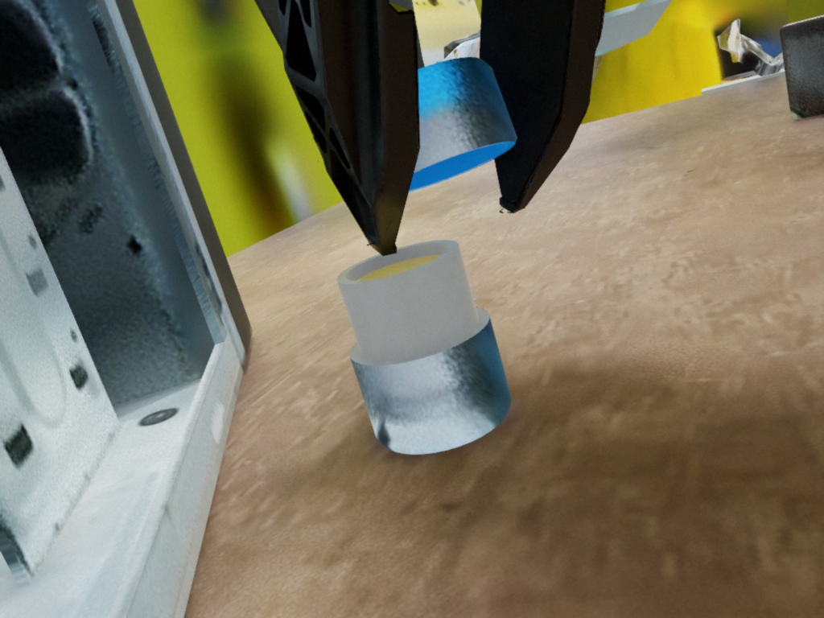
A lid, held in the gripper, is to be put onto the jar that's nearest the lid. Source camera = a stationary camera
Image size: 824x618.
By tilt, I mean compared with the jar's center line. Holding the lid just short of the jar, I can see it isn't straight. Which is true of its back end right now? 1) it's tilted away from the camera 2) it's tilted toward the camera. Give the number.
1

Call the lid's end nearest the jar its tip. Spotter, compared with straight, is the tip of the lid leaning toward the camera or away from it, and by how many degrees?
Toward the camera, 15°

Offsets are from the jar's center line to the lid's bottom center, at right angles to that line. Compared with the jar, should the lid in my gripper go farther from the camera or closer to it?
It should go closer to the camera.

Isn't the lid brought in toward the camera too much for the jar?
No

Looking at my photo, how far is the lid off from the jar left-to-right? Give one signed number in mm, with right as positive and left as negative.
+16 mm

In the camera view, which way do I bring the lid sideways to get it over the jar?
To the left

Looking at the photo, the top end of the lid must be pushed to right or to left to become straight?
right

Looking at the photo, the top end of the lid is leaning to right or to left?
left
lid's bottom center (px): (446, 170)
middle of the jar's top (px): (397, 261)
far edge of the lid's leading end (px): (447, 179)
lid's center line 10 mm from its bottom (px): (431, 127)
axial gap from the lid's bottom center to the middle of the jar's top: 14 mm
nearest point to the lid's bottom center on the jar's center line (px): (378, 196)
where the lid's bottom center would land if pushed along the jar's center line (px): (463, 232)
